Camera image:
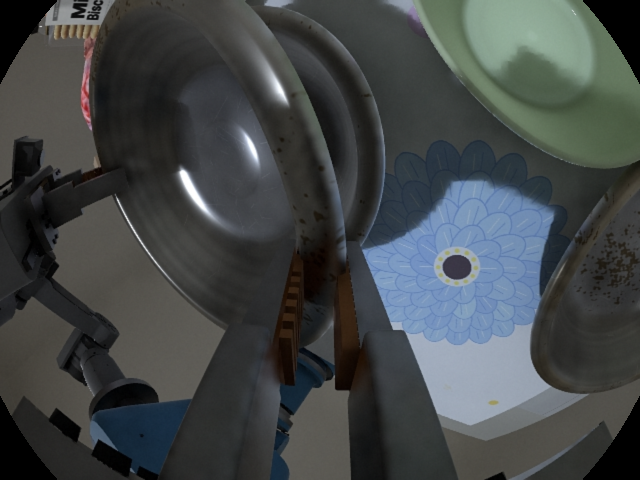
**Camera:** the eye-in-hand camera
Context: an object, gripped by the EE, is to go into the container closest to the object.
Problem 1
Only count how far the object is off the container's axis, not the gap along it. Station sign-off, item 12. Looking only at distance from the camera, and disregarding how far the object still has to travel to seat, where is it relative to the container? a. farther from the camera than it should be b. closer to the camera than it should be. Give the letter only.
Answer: b

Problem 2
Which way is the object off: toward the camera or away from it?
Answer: Toward the camera, 8.0 mm.

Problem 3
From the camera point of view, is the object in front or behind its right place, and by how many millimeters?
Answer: In front, 8.0 mm

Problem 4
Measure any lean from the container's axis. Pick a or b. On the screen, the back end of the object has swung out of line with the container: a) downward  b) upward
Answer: a
